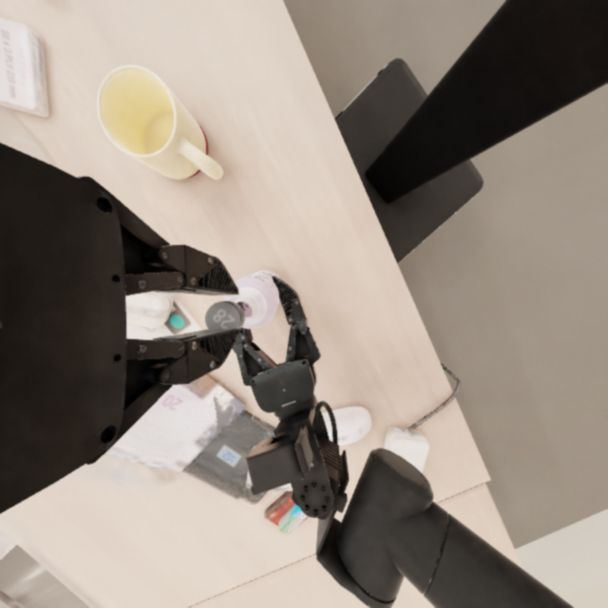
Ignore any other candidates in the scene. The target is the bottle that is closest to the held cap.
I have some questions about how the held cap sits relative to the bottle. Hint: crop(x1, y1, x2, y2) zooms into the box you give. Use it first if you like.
crop(180, 260, 280, 360)
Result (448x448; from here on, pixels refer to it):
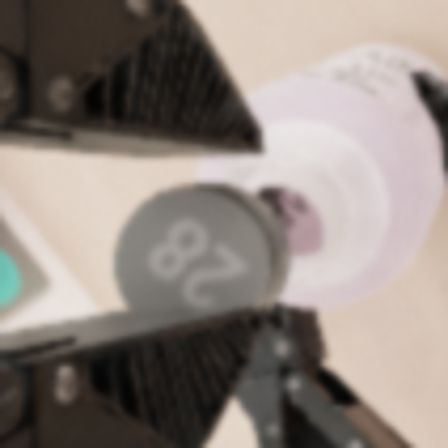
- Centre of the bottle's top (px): x=277, y=233
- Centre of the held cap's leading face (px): x=215, y=258
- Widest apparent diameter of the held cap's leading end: 155 px
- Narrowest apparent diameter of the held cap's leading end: 151 px
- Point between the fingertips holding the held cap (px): x=209, y=259
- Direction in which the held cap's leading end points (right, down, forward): [-0.10, 0.02, 0.99]
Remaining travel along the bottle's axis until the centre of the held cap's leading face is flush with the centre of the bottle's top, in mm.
Unclear at this size: roughly 10 to 34 mm. A closer look would settle it.
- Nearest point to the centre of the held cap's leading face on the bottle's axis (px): x=247, y=263
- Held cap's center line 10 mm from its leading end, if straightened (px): x=198, y=273
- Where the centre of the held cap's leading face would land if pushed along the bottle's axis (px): x=247, y=229
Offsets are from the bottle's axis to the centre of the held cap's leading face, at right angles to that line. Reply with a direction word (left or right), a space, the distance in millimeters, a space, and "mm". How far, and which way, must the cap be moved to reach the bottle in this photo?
right 6.6 mm
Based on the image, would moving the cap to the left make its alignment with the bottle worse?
Yes
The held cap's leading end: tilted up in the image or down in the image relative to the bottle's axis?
Down
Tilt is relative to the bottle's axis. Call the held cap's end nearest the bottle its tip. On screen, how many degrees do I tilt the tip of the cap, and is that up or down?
14°, up
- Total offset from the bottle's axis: 6.7 mm
